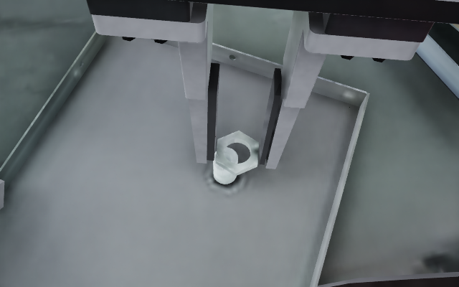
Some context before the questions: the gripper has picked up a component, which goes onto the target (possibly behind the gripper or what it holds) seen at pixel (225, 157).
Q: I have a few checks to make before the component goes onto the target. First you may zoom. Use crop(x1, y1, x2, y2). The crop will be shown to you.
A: crop(180, 110, 280, 210)
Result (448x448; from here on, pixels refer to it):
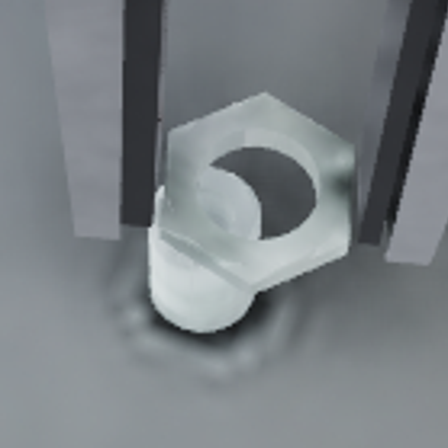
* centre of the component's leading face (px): (256, 200)
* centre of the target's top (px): (205, 213)
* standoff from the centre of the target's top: 9.4 mm
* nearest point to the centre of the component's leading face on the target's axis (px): (207, 170)
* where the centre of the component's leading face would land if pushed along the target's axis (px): (252, 242)
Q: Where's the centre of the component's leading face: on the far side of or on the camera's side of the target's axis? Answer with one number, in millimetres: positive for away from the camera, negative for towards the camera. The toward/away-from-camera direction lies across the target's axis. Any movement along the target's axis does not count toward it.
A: -2.8
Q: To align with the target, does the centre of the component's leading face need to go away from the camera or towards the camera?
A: away
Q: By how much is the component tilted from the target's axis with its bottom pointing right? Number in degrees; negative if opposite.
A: 0
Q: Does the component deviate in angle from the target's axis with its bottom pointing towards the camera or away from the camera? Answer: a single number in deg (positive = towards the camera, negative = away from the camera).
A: 0
